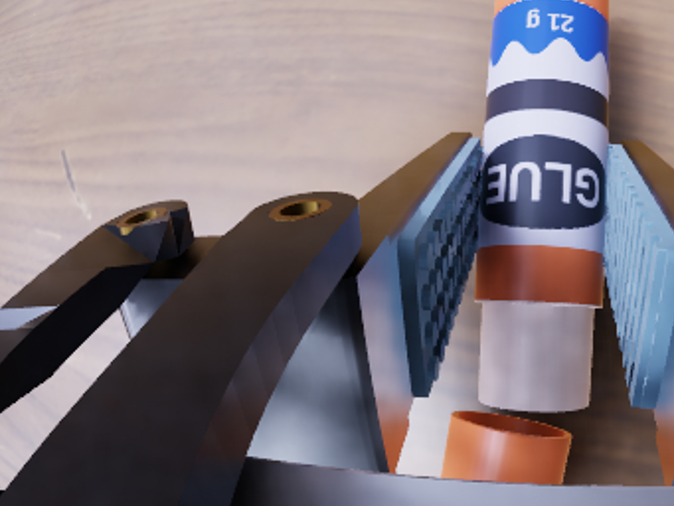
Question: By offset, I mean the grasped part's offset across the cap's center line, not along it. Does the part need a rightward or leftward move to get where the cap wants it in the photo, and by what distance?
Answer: Leftward, 3.7 mm
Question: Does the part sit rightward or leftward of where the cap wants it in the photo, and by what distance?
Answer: Rightward, 3.7 mm
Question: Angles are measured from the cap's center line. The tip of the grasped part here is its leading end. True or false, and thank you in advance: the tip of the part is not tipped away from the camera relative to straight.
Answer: False
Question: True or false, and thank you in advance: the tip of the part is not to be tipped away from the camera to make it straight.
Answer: True
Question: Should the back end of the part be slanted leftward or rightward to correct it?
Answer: It should be slanted rightward.
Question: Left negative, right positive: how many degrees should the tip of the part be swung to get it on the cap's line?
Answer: -8°
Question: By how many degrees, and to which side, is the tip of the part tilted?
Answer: 8° to the right
